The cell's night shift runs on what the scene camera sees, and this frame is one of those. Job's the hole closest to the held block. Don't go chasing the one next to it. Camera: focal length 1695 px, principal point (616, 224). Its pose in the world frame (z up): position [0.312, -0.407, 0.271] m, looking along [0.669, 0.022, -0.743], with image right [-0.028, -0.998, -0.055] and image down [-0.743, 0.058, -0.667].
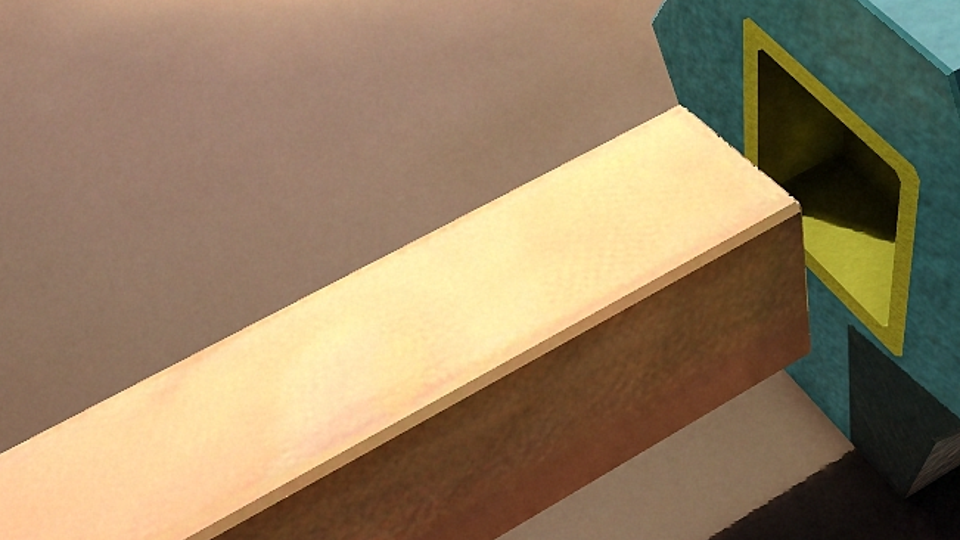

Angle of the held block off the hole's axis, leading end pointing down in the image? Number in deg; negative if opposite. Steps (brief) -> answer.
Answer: Leading end at (747, 227)
50 mm back along its center line: (487, 371)
If it were straight, that would be at (484, 367)
The difference has a component of 4.7 px down in the image
At about 6.45 px/mm, that's 4.7 / 6.45 = 0.7 mm
Its back end leans asin(0.7 / 50) = 1° that way, so its leading end points up in the image
So: -1

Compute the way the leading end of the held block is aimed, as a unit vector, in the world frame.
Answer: [0.53, -0.85, 0.00]

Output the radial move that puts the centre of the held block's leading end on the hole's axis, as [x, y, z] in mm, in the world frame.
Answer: [-0.2, -0.1, -0.3]

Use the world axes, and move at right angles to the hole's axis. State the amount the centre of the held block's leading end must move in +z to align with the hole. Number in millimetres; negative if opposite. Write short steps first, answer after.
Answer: Move down in the image ≈ 0.4 mm, along [-0.69, -0.42, -0.59]
Move away from the camera ≈ 0.1 mm, along [0.50, 0.30, -0.81]
z: 0.4 × -0.59 + 0.1 × -0.81 = -0.3 mm
So: -0.3

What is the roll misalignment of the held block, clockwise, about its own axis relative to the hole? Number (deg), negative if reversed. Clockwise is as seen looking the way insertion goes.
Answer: -6

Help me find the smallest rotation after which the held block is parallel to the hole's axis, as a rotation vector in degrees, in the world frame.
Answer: [0, 0, -1]

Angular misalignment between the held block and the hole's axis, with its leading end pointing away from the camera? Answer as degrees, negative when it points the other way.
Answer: 0

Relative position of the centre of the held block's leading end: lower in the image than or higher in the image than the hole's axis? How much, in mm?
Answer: Higher, 0.4 mm

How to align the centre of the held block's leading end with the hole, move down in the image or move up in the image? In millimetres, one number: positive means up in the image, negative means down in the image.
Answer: -0.4
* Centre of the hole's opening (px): (823, 189)
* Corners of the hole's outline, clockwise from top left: (757, 44), (901, 176), (887, 331), (757, 200)
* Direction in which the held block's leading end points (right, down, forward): [0.83, -0.44, 0.33]
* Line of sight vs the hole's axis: 64°
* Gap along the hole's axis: 15.5 mm
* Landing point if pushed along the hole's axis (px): (822, 187)
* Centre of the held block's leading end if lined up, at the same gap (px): (747, 229)
